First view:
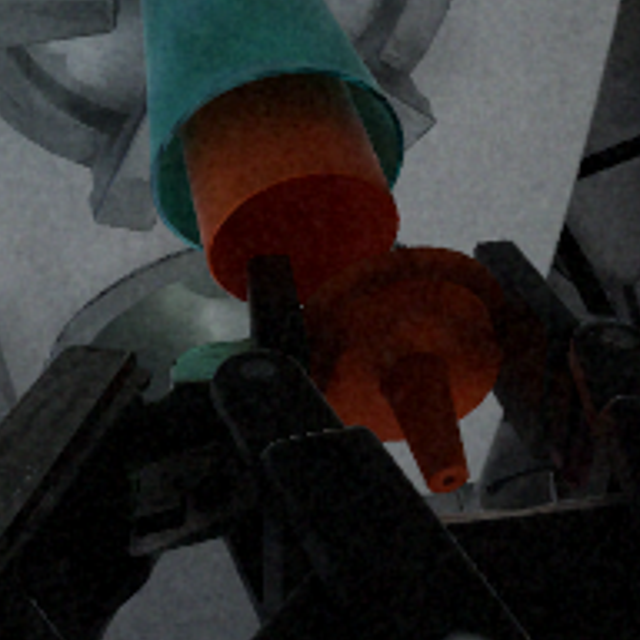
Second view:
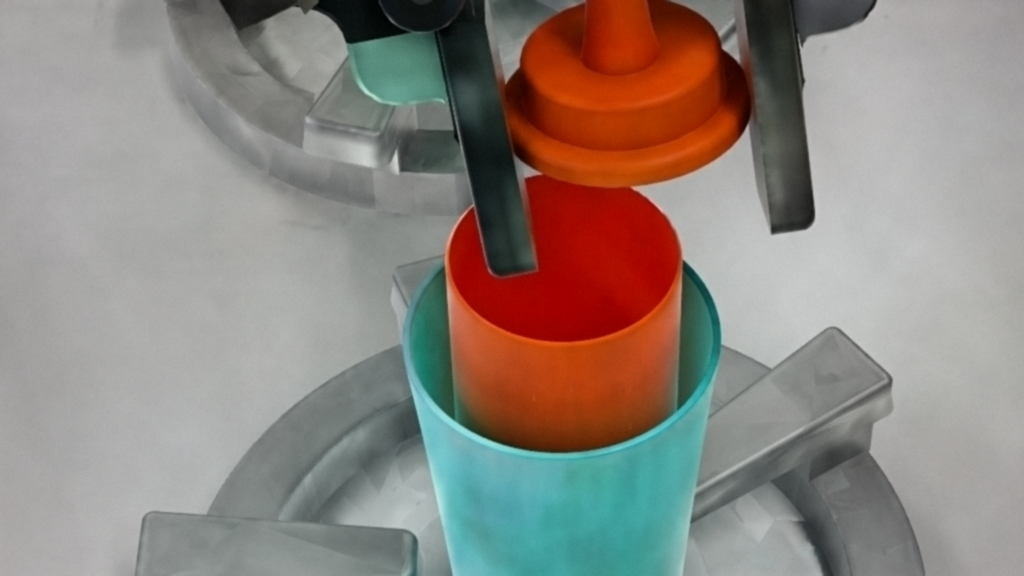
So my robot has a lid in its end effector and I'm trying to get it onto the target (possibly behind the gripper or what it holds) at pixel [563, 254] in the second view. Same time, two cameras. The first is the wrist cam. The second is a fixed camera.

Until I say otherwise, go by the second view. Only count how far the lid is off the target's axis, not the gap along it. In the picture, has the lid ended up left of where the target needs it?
No
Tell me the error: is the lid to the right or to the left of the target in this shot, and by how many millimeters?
To the right, 9.3 millimeters
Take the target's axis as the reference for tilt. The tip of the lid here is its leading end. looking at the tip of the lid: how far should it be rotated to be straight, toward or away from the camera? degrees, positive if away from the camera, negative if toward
+9°
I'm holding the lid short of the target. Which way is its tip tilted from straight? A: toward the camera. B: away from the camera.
A
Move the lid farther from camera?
No
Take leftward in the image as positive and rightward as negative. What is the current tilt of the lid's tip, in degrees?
-3°
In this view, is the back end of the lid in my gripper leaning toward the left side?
Yes
